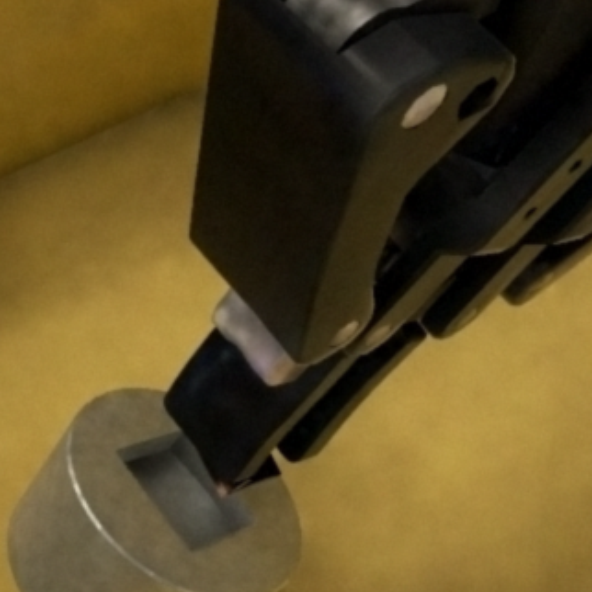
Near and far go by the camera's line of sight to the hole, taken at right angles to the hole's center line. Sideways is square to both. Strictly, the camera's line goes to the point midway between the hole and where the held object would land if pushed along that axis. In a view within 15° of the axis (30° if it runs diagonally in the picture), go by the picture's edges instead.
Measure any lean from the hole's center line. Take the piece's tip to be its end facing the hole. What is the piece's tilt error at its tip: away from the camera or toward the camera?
The tip is off by 5° away from the camera.
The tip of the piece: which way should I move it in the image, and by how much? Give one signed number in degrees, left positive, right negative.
-10°
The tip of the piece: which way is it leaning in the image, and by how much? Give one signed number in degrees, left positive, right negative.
10°
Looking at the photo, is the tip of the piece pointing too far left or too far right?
It's pointing too far left.
